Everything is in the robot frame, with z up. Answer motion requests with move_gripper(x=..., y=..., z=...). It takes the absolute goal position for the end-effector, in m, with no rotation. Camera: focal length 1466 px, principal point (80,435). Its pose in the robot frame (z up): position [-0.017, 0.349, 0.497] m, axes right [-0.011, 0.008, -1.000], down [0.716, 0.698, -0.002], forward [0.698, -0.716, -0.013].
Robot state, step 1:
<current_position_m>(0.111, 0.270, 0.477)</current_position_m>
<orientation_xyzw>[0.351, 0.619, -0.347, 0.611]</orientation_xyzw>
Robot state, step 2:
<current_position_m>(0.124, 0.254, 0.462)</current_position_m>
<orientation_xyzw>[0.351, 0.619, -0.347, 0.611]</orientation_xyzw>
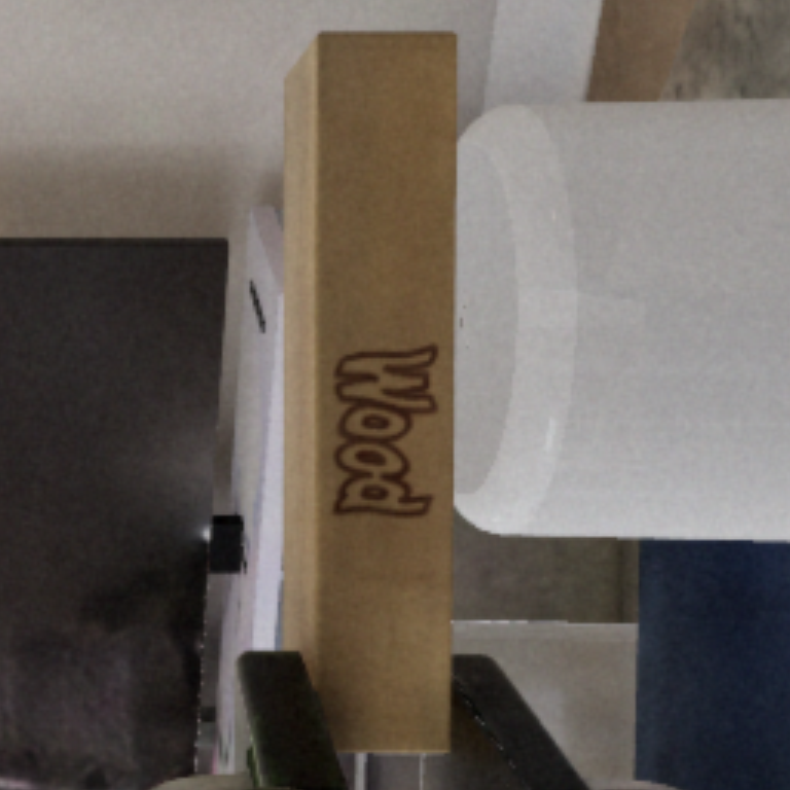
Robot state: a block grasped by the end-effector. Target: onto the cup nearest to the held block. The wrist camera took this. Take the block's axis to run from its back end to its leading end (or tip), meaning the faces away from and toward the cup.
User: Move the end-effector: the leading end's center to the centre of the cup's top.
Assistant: move_gripper(x=0.112, y=0.256, z=0.461)

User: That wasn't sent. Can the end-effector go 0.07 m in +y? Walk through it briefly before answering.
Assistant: Now at (0.124, 0.254, 0.462)
Move by (0.000, 0.070, 0.000)
x: 0.124 + 0.000 = 0.124
y: 0.254 + 0.070 = 0.324
z: 0.462 + 0.000 = 0.462
=> move_gripper(x=0.124, y=0.324, z=0.462)

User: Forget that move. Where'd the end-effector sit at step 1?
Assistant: (0.111, 0.270, 0.477)

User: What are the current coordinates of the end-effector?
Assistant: (0.124, 0.254, 0.462)
